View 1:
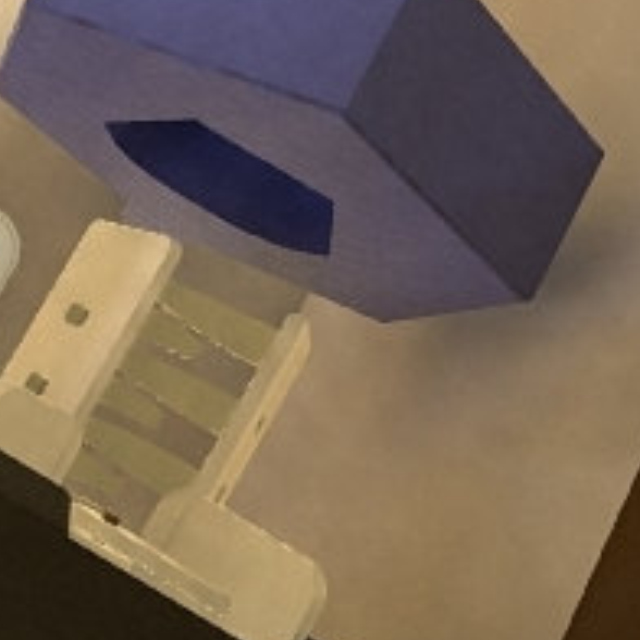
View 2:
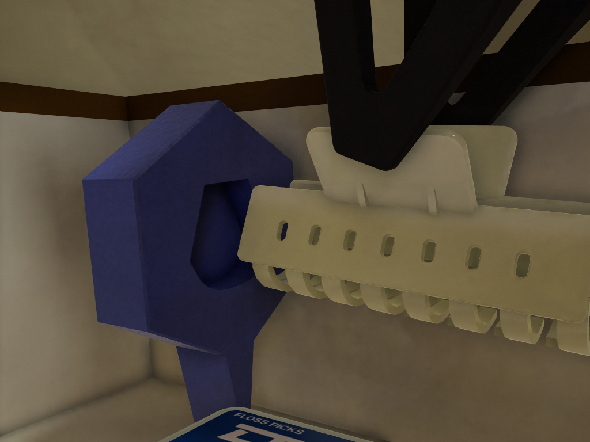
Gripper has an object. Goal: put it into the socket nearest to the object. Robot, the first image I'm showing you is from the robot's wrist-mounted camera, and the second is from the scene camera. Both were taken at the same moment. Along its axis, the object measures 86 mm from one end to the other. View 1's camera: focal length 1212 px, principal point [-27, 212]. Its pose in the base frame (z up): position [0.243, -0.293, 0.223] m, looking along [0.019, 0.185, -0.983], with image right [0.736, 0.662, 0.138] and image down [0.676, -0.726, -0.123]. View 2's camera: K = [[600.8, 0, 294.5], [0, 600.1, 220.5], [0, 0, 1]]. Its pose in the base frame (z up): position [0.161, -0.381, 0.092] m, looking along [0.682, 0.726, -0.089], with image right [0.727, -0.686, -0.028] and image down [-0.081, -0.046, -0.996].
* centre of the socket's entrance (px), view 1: [226, 183]
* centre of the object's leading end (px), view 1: [212, 279]
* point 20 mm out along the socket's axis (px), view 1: [152, 315]
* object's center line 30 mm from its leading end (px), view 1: [94, 483]
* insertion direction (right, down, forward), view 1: [0.50, -0.84, 0.18]
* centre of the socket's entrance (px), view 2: [231, 234]
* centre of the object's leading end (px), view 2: [272, 232]
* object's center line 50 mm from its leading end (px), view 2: [436, 256]
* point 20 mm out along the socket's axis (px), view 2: [286, 237]
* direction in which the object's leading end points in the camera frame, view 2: [-0.82, -0.10, 0.57]
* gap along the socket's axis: 12.1 mm
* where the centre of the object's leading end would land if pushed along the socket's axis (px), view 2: [240, 230]
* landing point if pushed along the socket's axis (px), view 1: [255, 200]

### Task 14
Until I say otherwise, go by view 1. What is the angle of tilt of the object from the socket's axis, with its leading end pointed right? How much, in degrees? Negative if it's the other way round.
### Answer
1.0

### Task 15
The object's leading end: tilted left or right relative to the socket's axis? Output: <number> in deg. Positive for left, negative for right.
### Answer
-1.0

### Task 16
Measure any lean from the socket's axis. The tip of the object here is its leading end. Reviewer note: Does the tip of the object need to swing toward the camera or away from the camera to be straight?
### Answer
The tip needs to swing 4.2° away from the camera.

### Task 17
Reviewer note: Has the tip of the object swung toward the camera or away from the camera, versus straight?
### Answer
The tip has swung 4.2° toward the camera.

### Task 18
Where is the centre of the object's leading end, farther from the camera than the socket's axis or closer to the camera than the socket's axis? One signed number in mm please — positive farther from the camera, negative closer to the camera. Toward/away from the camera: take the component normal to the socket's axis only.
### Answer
0.4

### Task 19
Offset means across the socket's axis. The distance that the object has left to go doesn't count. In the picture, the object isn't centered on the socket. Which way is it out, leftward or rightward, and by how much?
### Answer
Rightward, 4.4 mm

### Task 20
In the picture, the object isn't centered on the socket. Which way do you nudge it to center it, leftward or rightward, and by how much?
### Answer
Leftward, 4.4 mm

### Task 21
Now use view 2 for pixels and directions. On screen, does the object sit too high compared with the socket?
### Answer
Yes
